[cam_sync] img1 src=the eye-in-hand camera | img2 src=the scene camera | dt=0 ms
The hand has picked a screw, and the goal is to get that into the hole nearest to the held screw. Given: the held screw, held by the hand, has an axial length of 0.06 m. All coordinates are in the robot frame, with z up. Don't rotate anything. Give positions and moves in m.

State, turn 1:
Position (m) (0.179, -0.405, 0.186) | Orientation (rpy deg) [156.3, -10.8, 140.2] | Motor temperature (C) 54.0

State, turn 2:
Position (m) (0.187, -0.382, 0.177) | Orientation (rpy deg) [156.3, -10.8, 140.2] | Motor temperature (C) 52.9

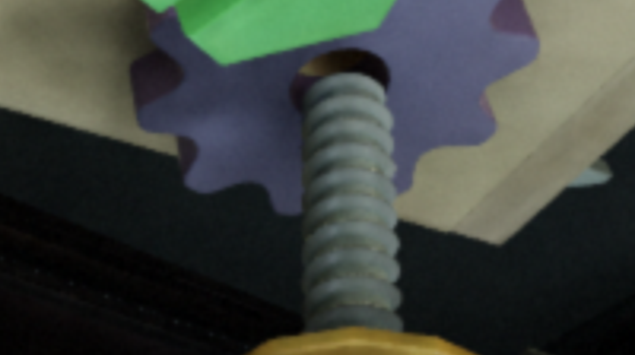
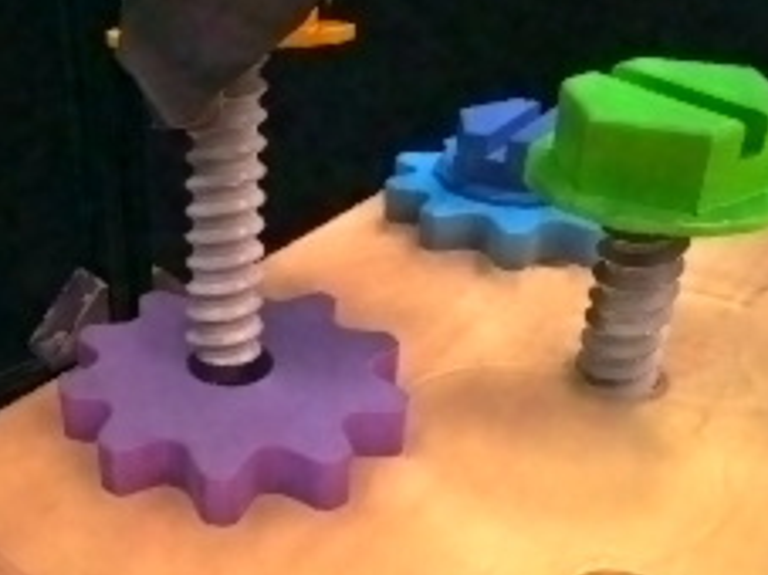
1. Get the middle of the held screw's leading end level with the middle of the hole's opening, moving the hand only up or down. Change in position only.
(0.000, 0.000, -0.002)

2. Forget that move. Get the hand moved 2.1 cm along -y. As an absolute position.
(0.187, -0.403, 0.177)

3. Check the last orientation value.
[156.3, -10.8, 140.2]
